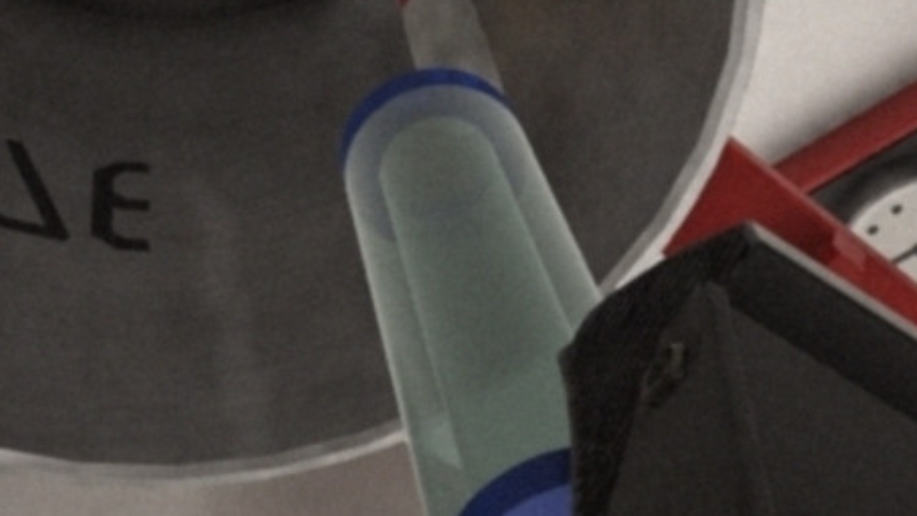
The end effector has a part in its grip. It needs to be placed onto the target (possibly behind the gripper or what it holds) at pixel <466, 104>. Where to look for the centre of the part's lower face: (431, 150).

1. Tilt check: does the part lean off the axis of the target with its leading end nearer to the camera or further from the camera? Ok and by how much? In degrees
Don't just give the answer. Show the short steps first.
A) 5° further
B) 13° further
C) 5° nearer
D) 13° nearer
If it were straight, the part would be seen about 34° from end-on
It's seen about 29° from end-on
Its tail end leans 34 - 29 = 5° nearer to the camera, so its leading end points further from the camera
Final answer: A
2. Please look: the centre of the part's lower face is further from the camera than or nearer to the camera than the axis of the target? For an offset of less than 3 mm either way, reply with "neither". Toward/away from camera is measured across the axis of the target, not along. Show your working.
Leading end at (431, 150), target at (466, 104)
Gap along the axis ≈ 9.0 mm
Pushed straight on, it lands at (422, 119)
Its miss has a component of 1.6 px further from the camera
Scale that way ≈ 5.34 px/mm
Offset = 1.6 / 5.34 = 0.3 mm
Final answer: neither
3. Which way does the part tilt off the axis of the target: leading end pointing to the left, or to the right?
Left
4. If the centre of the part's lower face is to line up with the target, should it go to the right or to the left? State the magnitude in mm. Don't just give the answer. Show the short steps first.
Leading end at (431, 150), target at (466, 104)
Gap along the axis ≈ 9.0 mm
Pushed straight on, it lands at (422, 119)
Its miss has a component of 46.5 px to the left
Scale that way ≈ 6.37 px/mm
Offset = 46.5 / 6.37 = 7.3 mm
Final answer: 7.3 mm right
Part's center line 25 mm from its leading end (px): (460, 233)
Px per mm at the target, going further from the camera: 5.3
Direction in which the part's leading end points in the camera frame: [-0.20, -0.46, 0.87]
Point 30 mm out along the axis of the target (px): (502, 214)
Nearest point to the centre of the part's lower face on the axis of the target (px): (476, 135)
